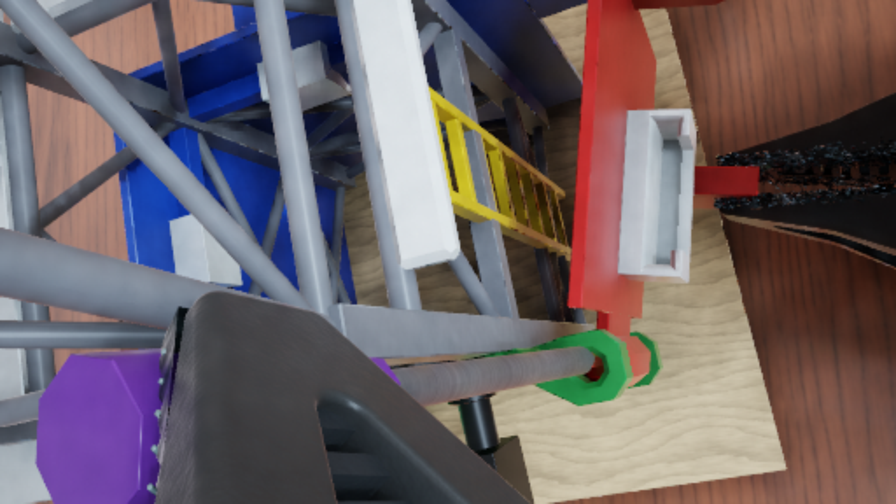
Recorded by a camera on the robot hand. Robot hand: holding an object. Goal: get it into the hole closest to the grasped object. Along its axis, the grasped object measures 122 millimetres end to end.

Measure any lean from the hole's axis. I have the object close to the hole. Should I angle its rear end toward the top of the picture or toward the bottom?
Top
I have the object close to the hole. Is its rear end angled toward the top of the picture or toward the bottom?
Bottom
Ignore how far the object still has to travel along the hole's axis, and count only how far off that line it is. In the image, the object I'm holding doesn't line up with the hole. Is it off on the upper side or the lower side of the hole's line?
upper
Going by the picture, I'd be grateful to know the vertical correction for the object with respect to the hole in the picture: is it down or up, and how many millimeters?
Down, 2.1 mm
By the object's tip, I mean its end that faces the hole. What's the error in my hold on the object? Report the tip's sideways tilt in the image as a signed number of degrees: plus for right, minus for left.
10°
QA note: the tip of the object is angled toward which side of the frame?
Right
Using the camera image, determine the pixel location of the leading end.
[590, 358]
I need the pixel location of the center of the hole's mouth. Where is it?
[587, 367]
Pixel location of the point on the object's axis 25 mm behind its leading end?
[542, 366]
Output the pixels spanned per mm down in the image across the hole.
4.5
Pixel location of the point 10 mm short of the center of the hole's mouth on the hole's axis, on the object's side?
[578, 369]
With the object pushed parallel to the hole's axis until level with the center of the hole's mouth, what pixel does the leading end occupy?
[593, 358]
